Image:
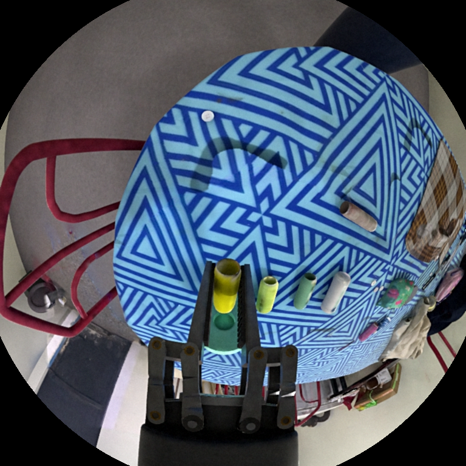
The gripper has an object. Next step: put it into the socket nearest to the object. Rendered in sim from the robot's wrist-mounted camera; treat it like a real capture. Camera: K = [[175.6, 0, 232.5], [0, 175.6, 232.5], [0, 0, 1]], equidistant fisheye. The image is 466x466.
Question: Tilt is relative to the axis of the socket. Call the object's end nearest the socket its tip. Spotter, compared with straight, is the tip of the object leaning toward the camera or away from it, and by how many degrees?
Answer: Toward the camera, 5°

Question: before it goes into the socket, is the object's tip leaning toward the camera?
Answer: yes

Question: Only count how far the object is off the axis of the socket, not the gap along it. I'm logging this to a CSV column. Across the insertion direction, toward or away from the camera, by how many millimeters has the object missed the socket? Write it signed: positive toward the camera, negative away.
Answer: -3.2

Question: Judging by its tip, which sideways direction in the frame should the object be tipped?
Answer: Right

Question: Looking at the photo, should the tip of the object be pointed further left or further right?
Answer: It should be pointed further right.
